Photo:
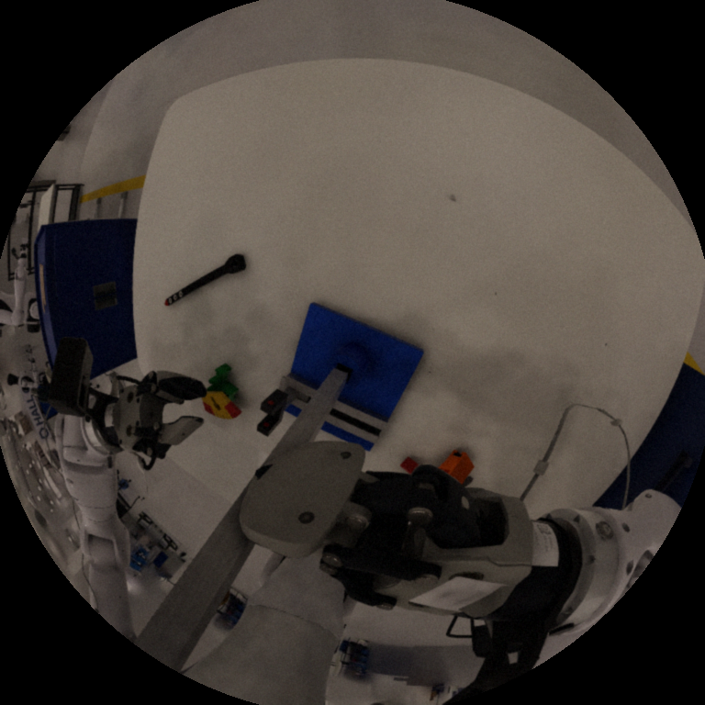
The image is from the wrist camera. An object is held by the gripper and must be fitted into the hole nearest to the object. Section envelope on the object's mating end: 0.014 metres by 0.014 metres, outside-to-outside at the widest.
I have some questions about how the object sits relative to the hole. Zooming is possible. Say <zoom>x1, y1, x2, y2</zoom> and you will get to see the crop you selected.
<zoom>290, 330, 390, 430</zoom>
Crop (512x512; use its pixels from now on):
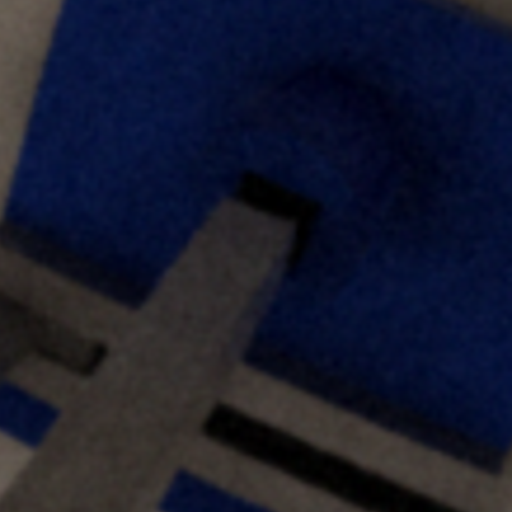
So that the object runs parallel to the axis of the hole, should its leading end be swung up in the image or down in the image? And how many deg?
0 degrees
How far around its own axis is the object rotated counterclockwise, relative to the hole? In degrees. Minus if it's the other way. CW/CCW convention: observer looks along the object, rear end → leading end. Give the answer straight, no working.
+5
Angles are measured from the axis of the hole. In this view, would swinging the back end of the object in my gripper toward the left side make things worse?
No
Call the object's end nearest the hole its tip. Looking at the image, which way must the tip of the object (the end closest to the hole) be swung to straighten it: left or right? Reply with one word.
right
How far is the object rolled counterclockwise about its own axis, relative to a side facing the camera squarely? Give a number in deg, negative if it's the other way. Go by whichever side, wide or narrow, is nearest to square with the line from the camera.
+15
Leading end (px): (251, 243)
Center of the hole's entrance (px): (269, 223)
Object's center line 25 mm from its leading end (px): (210, 307)
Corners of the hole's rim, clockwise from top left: (244, 171), (321, 206), (293, 274), (219, 239)
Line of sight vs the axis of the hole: 29 degrees
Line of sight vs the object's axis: 29 degrees
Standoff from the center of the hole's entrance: 9.7 mm
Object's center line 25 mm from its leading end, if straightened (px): (204, 307)
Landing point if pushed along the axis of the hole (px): (266, 221)
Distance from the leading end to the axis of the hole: 0.5 mm
